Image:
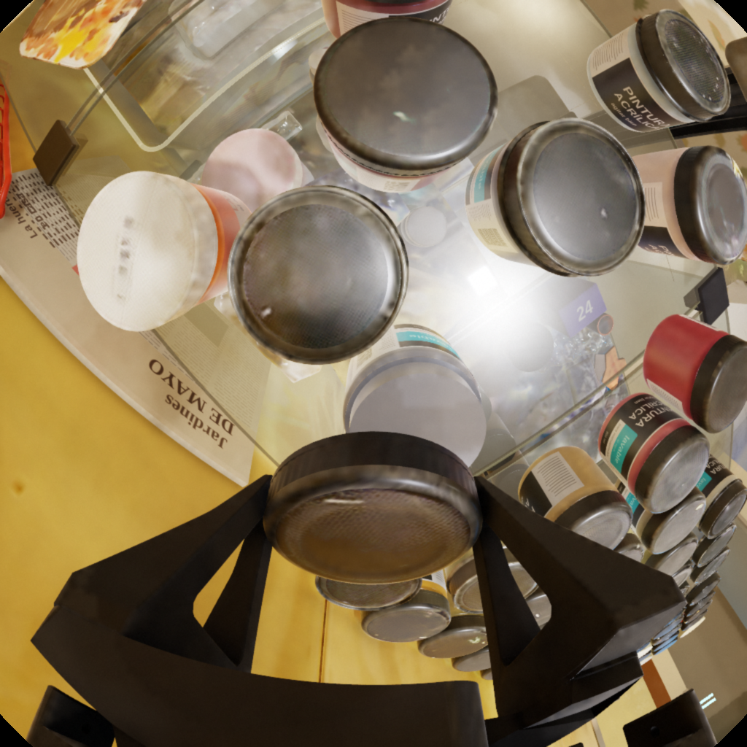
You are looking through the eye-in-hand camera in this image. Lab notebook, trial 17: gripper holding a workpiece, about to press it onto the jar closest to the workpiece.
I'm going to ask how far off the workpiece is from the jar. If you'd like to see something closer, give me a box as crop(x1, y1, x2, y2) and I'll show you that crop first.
crop(180, 220, 560, 600)
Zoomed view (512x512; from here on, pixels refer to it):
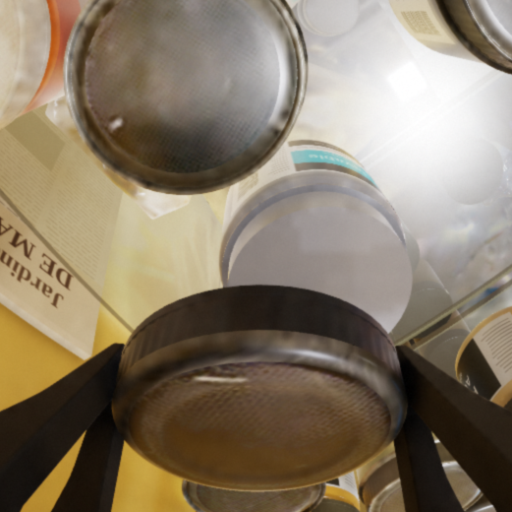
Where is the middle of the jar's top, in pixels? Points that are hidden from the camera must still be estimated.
[321, 294]
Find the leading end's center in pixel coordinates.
[259, 387]
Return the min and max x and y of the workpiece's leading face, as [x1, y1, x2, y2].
[120, 284, 397, 451]
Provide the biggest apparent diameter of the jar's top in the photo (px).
188 px
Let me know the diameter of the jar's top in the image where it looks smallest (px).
156 px
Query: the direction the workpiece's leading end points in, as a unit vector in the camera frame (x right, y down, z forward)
[-0.01, -0.54, 0.84]
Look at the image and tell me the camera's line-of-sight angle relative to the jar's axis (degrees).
34 deg
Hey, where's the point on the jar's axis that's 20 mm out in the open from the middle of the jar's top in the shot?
[330, 331]
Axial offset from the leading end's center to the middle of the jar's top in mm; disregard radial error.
42 mm
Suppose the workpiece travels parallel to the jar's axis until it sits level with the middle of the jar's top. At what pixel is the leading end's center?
[257, 294]
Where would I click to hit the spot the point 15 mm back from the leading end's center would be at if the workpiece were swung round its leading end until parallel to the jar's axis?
[260, 433]
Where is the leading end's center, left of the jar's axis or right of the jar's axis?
Left
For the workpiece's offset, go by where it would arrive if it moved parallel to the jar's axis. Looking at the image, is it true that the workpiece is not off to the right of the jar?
Yes
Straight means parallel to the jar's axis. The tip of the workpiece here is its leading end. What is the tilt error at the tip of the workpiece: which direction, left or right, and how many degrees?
Right, 2°
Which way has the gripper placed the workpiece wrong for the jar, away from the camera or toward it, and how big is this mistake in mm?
Toward the camera, 3 mm.
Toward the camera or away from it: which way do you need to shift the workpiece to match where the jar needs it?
Away
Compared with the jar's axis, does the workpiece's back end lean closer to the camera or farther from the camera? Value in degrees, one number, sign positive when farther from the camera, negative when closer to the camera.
10
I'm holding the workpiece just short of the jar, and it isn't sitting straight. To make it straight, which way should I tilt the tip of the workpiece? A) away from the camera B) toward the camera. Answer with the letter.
A
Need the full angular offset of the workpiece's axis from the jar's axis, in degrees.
10 deg
